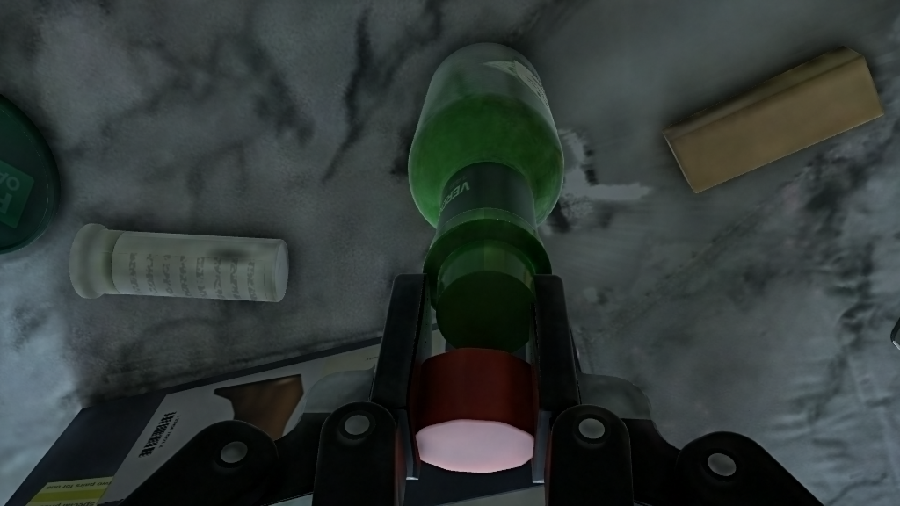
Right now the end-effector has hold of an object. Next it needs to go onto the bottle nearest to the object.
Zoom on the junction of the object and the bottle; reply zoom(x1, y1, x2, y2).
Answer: zoom(330, 190, 610, 470)
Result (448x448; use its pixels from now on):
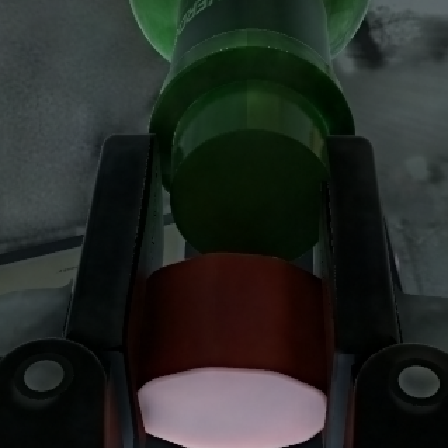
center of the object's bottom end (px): (234, 301)
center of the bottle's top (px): (251, 202)
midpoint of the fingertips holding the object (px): (237, 185)
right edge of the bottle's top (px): (335, 204)
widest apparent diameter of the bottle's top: 165 px
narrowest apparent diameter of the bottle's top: 141 px
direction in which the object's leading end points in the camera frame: [0.04, -0.77, 0.64]
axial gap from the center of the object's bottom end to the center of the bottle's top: 6.6 mm
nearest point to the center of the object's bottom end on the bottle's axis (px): (251, 232)
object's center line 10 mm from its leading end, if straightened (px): (232, 355)
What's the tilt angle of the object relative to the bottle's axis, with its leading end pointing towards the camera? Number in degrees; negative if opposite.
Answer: 24
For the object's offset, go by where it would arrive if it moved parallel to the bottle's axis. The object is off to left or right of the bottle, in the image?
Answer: Left
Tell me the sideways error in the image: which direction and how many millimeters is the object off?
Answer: Left, 1.9 mm
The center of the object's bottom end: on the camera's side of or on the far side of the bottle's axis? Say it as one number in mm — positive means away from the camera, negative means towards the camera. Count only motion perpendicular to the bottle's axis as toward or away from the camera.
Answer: 10.1
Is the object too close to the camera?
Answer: No.
